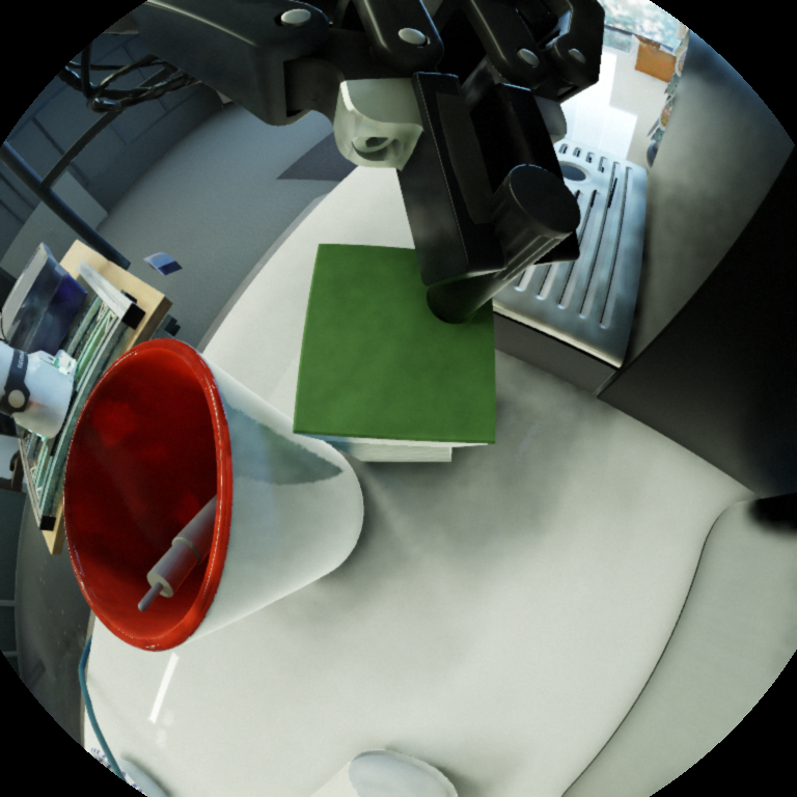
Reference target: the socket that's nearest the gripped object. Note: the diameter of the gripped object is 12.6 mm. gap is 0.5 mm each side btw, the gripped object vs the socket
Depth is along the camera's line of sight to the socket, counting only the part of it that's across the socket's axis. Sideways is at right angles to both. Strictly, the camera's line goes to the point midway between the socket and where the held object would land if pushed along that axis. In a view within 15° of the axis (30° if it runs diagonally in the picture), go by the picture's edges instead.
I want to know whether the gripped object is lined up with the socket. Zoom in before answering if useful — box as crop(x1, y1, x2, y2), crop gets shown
crop(330, 160, 560, 390)
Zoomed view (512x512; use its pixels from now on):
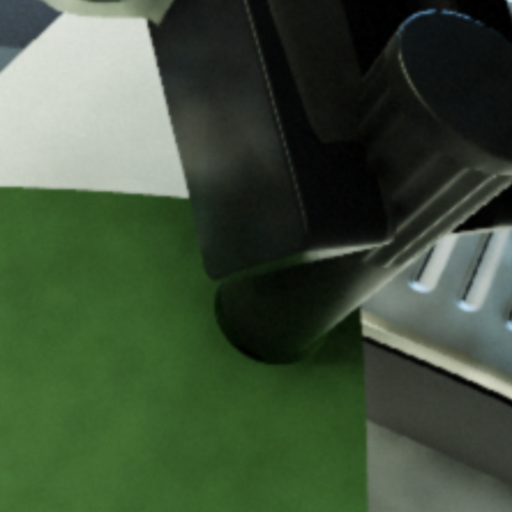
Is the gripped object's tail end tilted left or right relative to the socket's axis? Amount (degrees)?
Right, 7 degrees
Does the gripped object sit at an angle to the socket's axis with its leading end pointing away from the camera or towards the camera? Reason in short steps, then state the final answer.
If it were straight, the gripped object would be seen about 31° from end-on
It's seen about 30° from end-on
Its tail end leans 31 - 30 = 1° towards the camera, so its leading end points away from the camera
Final answer: Away
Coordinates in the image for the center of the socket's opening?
(272, 310)
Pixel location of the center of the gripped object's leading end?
(274, 302)
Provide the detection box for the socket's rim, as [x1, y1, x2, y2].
[214, 260, 329, 365]
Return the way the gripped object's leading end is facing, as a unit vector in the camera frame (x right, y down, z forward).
[-0.18, 0.07, 0.98]
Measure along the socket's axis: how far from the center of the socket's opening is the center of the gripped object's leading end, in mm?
1.6 mm
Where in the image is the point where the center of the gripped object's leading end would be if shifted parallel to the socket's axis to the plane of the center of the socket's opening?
(271, 308)
